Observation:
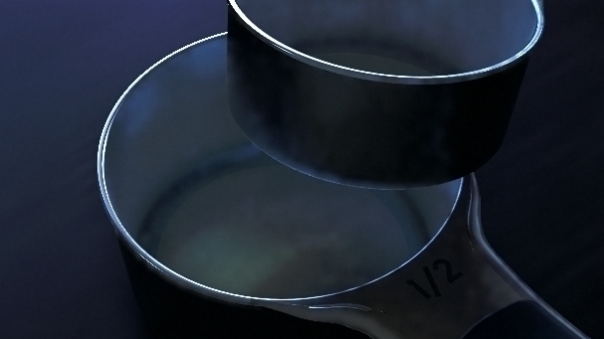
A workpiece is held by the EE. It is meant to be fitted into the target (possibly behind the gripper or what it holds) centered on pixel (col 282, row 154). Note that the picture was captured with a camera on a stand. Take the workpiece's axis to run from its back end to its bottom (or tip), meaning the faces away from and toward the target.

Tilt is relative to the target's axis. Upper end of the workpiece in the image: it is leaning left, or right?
right
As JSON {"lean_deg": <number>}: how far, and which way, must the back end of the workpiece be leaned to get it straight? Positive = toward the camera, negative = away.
{"lean_deg": 15}
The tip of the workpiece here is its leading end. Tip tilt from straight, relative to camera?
15° toward the camera.
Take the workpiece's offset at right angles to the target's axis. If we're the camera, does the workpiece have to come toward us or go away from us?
toward us
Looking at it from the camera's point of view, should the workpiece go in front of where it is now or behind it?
front
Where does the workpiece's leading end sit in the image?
x=364, y=113
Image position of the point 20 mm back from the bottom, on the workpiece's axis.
x=379, y=22
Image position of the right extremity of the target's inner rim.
x=462, y=158
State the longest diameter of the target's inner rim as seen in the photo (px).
357 px
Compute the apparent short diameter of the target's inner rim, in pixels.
265 px
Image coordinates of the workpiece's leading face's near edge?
x=370, y=193
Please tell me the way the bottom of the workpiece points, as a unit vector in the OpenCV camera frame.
[-0.09, 0.81, 0.58]
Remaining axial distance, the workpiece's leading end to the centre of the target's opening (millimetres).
10.0 mm
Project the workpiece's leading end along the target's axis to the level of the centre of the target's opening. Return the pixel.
x=363, y=148
